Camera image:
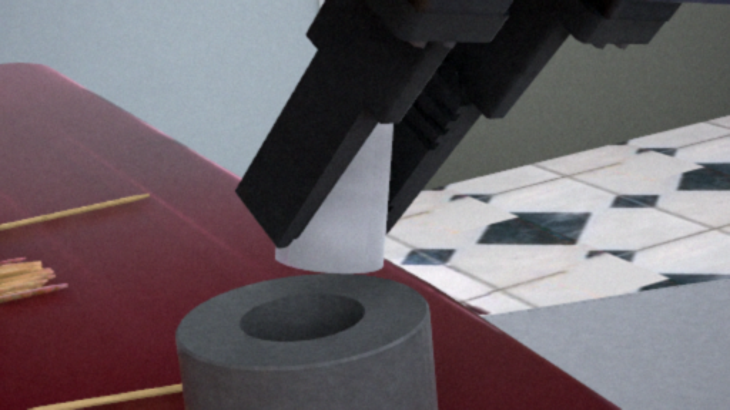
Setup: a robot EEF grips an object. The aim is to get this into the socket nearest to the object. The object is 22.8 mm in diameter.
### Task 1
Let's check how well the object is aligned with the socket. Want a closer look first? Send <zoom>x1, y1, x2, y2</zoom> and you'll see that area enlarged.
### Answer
<zoom>180, 90, 480, 390</zoom>
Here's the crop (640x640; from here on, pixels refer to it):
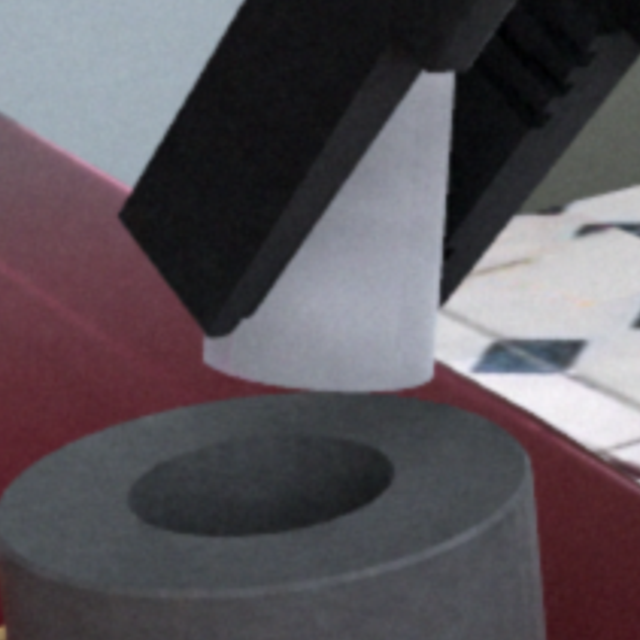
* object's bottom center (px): (318, 365)
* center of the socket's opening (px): (260, 484)
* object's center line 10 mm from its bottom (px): (326, 263)
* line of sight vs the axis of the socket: 69°
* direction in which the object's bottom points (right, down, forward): [-0.09, 0.98, 0.17]
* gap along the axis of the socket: 9 mm
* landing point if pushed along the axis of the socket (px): (327, 452)
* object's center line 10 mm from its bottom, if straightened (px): (308, 267)
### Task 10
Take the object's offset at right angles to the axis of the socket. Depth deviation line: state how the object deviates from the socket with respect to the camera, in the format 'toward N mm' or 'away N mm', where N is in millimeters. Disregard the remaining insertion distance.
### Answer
away 7 mm
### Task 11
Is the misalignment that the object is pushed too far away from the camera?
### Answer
Yes
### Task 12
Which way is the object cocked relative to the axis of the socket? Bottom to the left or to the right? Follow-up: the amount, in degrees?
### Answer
11° left
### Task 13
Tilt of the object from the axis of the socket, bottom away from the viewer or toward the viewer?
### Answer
toward
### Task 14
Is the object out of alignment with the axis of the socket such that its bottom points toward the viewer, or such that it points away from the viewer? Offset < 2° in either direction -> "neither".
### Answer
toward
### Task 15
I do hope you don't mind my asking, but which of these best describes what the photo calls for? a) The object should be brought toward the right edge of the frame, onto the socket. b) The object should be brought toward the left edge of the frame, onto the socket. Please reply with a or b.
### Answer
b
